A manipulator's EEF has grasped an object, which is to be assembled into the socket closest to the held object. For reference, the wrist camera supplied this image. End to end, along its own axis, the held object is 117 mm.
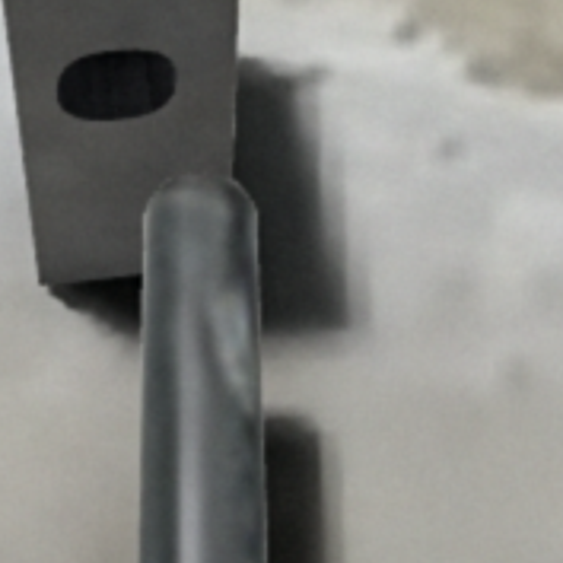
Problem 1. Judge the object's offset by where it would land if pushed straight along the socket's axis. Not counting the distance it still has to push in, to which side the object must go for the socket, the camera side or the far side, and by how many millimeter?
To the camera side, 2 mm.
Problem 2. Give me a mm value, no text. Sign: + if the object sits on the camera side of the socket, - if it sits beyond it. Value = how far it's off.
-2
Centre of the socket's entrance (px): (117, 86)
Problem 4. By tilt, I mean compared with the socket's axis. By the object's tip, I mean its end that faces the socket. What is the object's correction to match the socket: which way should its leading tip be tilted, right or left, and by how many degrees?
Left, 8.4 degrees
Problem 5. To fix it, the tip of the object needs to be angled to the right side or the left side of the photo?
It needs to be angled to the left side.
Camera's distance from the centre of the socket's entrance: 12.8 cm
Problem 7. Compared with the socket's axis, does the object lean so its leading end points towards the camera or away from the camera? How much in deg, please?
Towards, 4.8°
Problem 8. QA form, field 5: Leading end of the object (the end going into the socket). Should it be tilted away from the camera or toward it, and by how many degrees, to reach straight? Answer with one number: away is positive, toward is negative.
4.8°
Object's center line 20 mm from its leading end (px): (201, 456)
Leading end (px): (200, 189)
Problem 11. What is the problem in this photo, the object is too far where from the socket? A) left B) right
B
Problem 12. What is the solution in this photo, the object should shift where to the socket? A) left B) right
A
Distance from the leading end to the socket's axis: 6 mm
